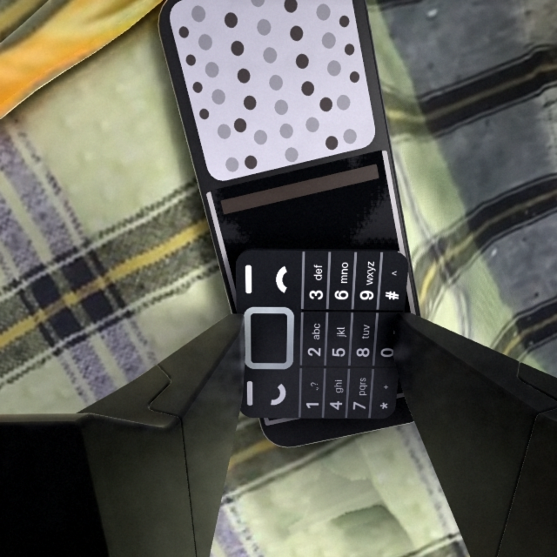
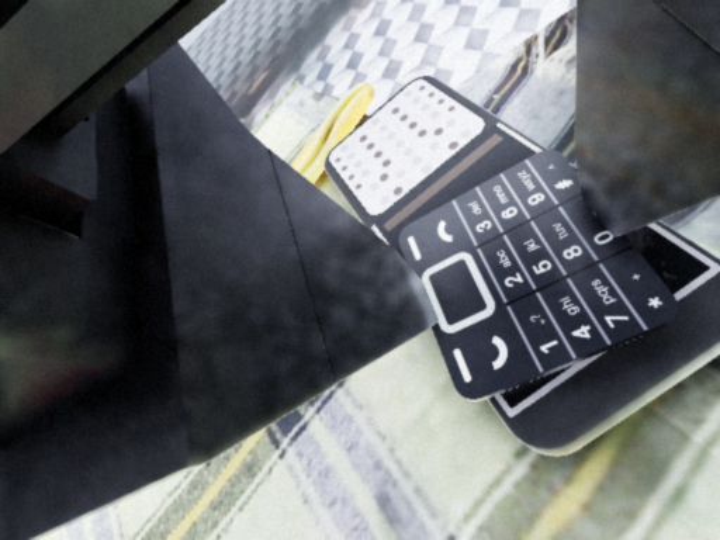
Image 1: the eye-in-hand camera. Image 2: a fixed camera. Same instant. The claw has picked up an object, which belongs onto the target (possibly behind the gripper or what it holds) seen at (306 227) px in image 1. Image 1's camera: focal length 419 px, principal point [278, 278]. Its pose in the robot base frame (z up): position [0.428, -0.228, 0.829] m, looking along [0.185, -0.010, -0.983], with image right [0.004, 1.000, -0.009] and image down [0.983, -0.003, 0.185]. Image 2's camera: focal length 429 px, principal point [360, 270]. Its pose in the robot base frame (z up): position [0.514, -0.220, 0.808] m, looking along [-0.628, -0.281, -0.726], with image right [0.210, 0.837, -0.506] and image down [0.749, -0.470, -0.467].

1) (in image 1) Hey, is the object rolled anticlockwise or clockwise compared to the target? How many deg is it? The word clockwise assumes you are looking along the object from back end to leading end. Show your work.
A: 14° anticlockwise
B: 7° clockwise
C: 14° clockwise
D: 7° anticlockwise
Across its leading end, its midline runs from [238, 334] to [398, 335]
Matched to the target, that would run from [240, 351] to [398, 318]
So it's rolled about 14° clockwise
=> C
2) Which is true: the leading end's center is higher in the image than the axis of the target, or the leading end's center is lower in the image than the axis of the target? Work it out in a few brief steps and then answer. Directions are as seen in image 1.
Leading end at [318, 335], target at [306, 227]
Gap along the axis ≈ 2.9 mm
Pushed straight on, it lands at [317, 331]
Its miss has a component of 104.5 px toward the bottom of the picture
Scale that way ≈ 3.75 px/mm
Offset = 104.5 / 3.75 = 27.9 mm
=> Lower
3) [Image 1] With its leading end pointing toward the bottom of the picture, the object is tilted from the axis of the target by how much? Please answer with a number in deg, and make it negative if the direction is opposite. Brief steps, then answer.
Leading end at [318, 335]
10 mm back along its center line: [322, 351]
If it were straight, that would be at [322, 348]
The difference has a component of 3.3 px toward the bottom of the picture
At about 4.0 px/mm, that's 3.3 / 4.0 = 0.8 mm
Its back end leans asin(0.8 / 10) = 5° that way, so its leading end points toward the top of the picture
=> -5
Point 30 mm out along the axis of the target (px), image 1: [315, 237]
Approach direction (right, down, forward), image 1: [0.01, -0.19, 0.98]
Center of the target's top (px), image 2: [459, 201]
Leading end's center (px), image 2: [513, 269]
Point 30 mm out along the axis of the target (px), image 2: [412, 120]
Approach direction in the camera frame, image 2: [0.51, 0.47, 0.73]
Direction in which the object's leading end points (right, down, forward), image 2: [0.48, 0.41, 0.78]
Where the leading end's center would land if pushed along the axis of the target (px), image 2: [517, 275]
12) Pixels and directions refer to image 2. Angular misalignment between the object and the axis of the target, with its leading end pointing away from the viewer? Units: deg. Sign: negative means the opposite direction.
5
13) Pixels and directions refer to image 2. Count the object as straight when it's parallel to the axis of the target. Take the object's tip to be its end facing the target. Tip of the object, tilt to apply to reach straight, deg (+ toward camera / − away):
5°
